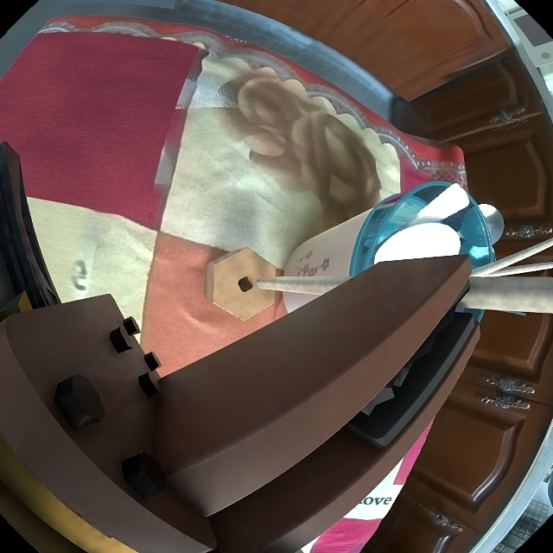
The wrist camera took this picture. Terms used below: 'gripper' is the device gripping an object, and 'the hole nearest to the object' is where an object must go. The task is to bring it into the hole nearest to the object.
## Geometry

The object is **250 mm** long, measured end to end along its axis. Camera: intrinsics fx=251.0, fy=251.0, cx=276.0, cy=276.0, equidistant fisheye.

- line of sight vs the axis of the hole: 18°
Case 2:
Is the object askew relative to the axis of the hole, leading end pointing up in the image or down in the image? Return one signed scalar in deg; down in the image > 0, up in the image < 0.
1
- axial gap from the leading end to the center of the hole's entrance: 7 mm
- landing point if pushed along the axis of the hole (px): (257, 282)
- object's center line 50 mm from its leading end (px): (296, 284)
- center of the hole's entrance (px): (245, 284)
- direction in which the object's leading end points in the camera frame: [-0.40, 0.00, 0.92]
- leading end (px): (261, 282)
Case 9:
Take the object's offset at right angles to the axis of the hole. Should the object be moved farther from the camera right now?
No
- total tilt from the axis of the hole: 2°
